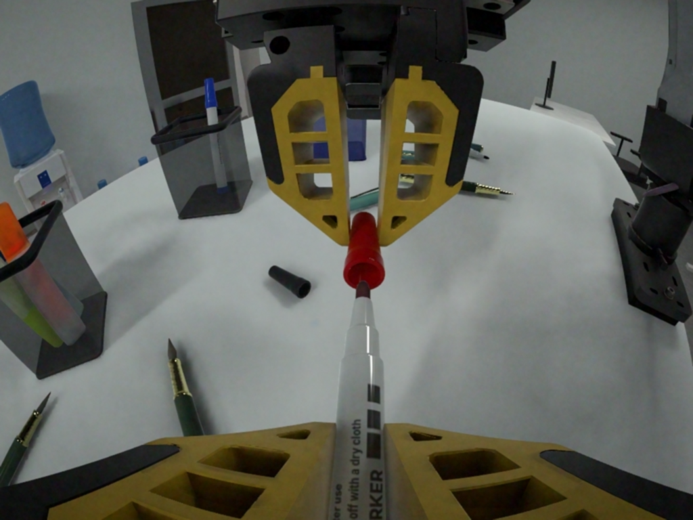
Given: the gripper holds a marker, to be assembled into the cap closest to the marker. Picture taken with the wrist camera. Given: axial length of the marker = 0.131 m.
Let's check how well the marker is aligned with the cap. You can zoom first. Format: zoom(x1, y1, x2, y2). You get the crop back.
zoom(310, 240, 450, 380)
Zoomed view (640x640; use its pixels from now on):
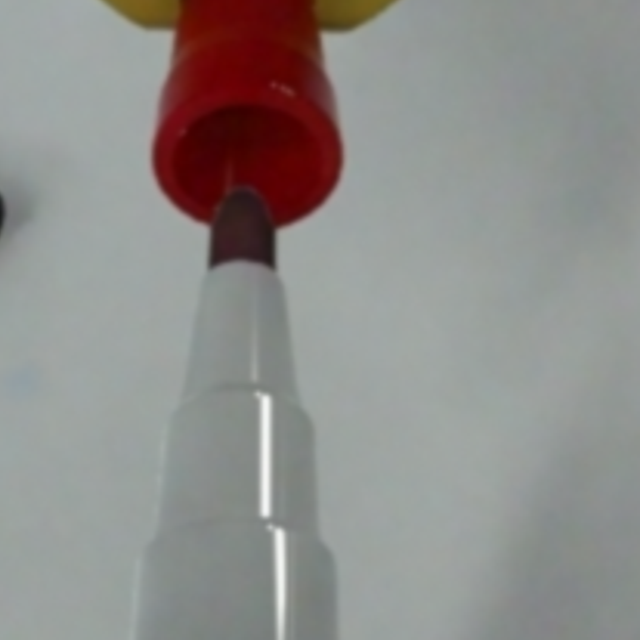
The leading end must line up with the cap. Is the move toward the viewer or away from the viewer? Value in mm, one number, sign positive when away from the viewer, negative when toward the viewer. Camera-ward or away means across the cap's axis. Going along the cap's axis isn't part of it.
0.5
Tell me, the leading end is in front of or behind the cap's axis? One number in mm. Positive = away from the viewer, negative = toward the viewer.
-0.5
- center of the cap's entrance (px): (247,164)
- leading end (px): (243,190)
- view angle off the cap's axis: 41°
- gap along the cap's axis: 3.4 mm
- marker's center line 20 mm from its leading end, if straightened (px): (240,412)
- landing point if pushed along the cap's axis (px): (243,158)
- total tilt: 6°
